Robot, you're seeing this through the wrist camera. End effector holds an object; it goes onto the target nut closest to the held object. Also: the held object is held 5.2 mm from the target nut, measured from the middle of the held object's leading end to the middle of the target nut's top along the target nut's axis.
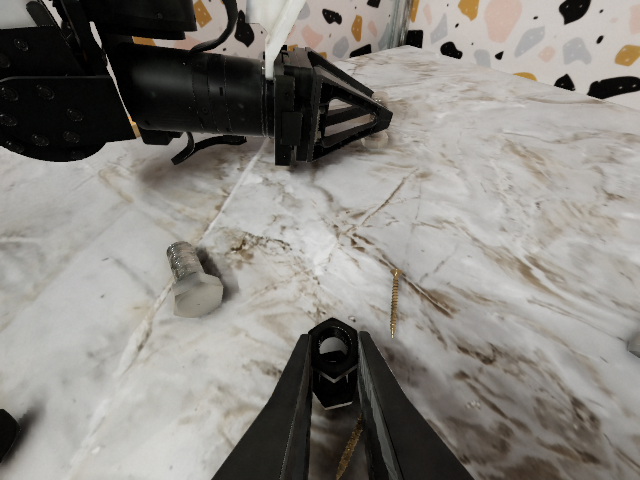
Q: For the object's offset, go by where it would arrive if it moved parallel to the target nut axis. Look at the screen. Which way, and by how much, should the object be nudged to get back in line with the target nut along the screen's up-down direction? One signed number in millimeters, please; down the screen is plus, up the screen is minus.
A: +8.8 mm
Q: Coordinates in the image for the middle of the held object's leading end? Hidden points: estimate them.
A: (333, 352)
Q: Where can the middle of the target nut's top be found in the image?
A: (333, 376)
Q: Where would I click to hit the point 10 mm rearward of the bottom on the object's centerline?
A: (333, 346)
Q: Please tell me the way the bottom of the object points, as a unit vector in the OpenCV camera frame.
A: [0.05, 0.61, 0.79]
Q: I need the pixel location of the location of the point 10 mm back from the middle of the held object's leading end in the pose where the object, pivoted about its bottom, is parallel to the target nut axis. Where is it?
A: (333, 345)
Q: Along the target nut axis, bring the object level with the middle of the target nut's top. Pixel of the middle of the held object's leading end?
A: (333, 355)
